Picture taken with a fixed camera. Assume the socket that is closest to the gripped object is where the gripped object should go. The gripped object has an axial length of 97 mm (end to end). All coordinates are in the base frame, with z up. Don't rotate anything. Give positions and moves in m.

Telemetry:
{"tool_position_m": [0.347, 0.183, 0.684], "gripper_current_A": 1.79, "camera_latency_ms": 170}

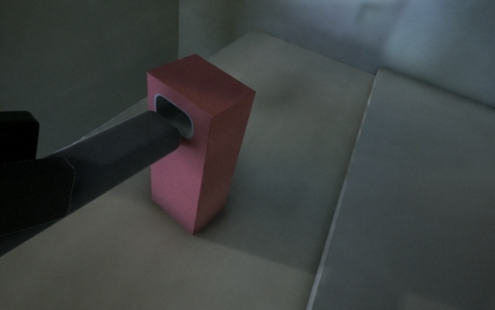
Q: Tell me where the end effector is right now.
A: [0.347, 0.183, 0.684]
